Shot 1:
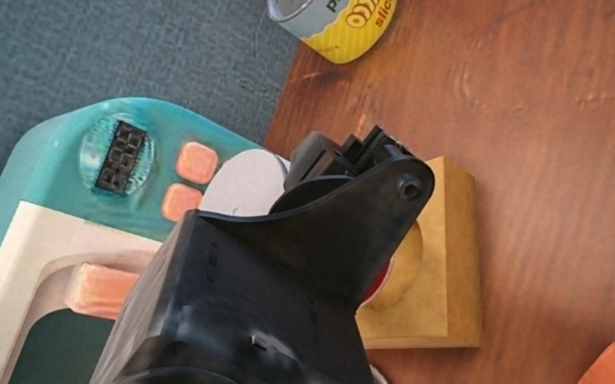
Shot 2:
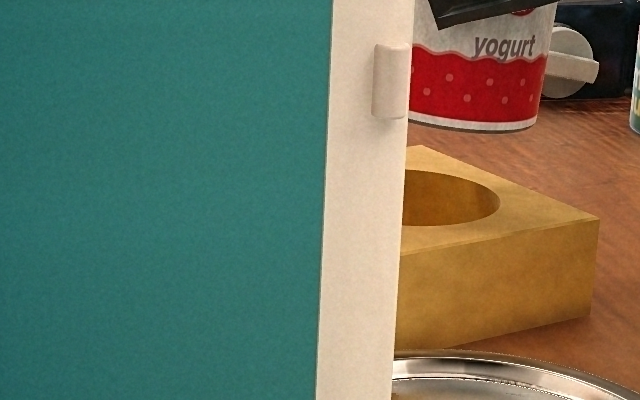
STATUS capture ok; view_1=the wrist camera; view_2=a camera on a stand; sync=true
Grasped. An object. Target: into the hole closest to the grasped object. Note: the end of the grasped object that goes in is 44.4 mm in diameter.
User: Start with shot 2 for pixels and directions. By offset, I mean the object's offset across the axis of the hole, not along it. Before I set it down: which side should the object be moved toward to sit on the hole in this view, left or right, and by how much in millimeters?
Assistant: Left, 9.9 millimeters
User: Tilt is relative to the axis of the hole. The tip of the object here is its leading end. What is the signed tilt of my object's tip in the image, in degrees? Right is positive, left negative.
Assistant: -5°
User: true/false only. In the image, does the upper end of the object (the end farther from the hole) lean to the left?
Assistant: false
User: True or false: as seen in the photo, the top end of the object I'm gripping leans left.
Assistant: False
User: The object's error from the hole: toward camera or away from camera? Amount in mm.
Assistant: Toward camera, 2.2 mm.
